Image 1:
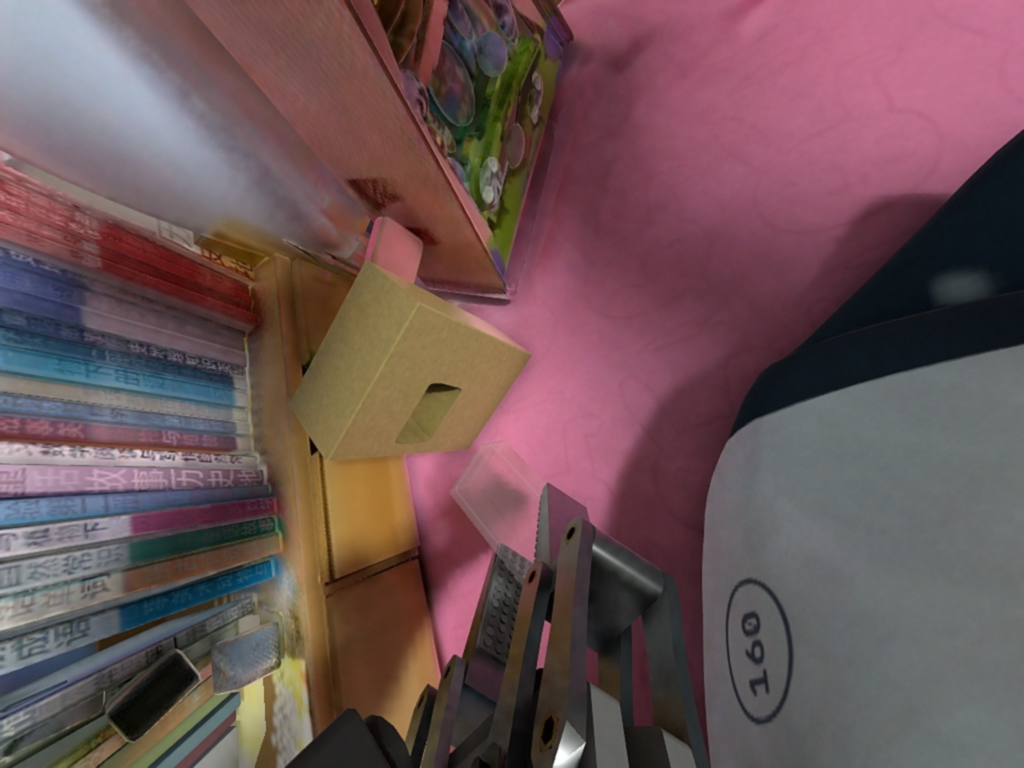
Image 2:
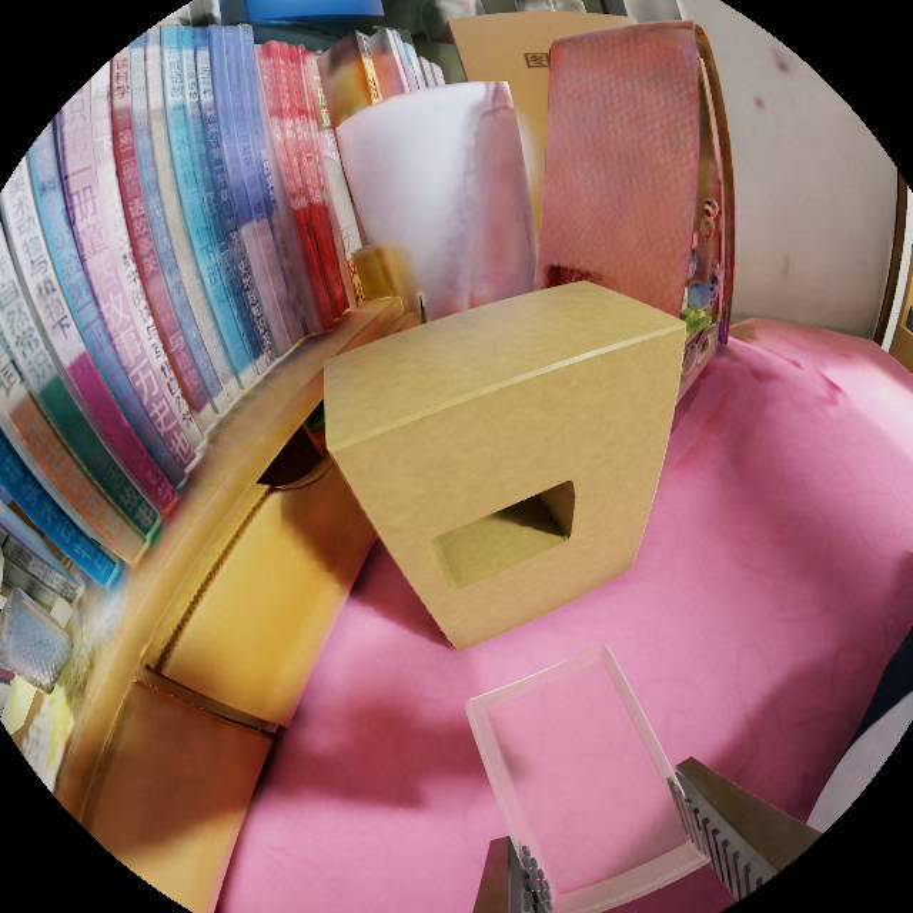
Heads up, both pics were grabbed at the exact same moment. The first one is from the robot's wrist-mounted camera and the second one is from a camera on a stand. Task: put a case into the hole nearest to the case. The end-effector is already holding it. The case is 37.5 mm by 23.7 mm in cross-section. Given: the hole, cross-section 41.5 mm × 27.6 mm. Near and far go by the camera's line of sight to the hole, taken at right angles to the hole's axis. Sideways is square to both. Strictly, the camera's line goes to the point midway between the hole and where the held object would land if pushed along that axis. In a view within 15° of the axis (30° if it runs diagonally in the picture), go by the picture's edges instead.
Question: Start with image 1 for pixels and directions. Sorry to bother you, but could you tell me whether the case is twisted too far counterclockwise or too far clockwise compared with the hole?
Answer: Counterclockwise
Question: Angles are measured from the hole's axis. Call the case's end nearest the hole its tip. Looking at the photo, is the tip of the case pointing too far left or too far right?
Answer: It's pointing too far right.
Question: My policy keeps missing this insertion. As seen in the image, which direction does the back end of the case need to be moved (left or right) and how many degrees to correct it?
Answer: Right, 2.8 degrees
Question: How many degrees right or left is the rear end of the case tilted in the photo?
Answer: 2.8° left.
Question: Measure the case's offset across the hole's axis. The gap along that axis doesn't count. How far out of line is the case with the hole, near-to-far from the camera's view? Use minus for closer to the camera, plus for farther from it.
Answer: +16.9 mm
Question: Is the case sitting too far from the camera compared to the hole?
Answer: Yes
